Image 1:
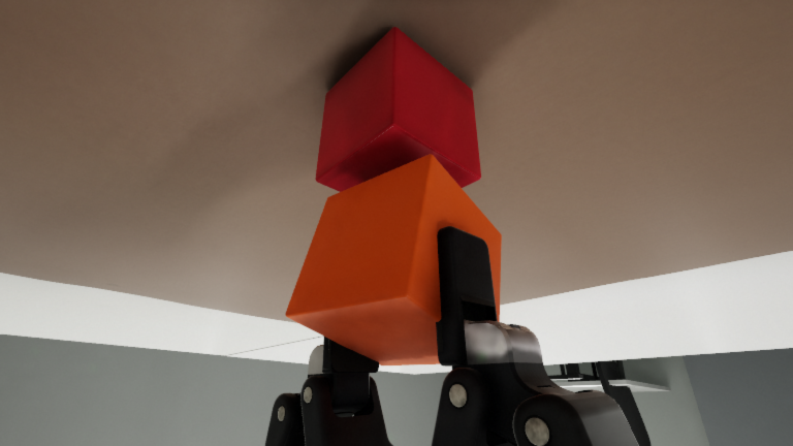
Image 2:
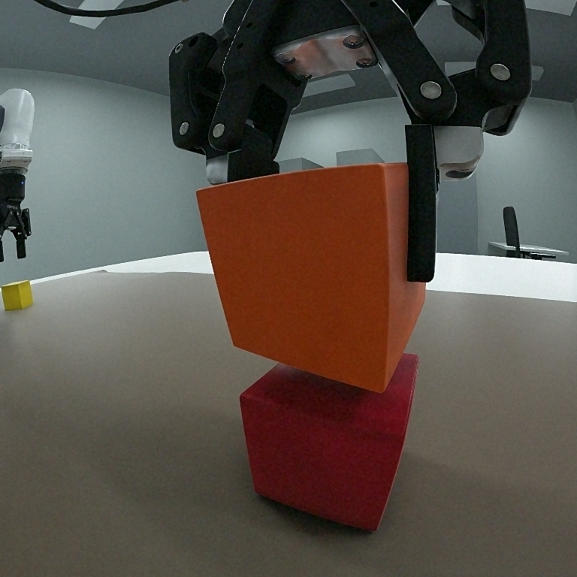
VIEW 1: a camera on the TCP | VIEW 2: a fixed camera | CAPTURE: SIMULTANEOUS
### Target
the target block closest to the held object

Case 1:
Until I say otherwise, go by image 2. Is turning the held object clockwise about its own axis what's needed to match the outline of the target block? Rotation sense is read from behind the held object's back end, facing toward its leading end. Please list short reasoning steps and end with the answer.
Across its leading end, its midline runs from [278, 312] to [410, 338]
Matched to the target block, that would run from [272, 316] to [412, 332]
So it's rolled about 8° clockwise
So: No
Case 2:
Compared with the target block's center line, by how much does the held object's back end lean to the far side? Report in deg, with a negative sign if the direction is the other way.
-13
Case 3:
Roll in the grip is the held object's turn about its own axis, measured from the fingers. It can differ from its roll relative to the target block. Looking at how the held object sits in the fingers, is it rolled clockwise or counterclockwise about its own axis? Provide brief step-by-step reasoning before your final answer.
Across its leading end, its midline runs from [278, 312] to [410, 338]
Square in the fingers, that would run from [274, 315] to [411, 334]
So it's rolled about 6° clockwise
So: Clockwise
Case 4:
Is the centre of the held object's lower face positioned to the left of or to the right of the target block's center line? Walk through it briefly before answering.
Leading end at [337, 324], target block at [341, 374]
Gap along the axis ≈ 15.0 mm
Pushed straight on, it lands at [336, 365]
Its miss has a component of 5.8 px left
Scale that way ≈ 2.96 px/mm
Offset = 5.8 / 2.96 = 2.0 mm
So: Left
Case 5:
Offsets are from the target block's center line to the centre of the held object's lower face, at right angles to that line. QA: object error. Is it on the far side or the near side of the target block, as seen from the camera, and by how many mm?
Far side, 6.5 mm
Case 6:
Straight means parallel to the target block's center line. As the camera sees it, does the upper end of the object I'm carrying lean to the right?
No
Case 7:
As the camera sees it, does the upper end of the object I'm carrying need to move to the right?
Yes
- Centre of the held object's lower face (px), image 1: [414, 215]
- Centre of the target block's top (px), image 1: [397, 181]
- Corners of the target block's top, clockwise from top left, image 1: [313, 182], [392, 123], [483, 179], [400, 219]
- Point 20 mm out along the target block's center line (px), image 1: [397, 225]
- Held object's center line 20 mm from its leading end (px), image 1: [406, 259]
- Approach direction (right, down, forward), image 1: [0.01, -0.90, 0.44]
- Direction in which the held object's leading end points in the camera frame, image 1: [0.18, -0.80, 0.57]
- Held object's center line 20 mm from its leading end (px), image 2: [332, 267]
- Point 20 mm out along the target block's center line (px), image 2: [343, 316]
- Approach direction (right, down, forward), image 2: [0.04, 0.98, 0.20]
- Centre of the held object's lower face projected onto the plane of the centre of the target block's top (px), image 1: [414, 182]
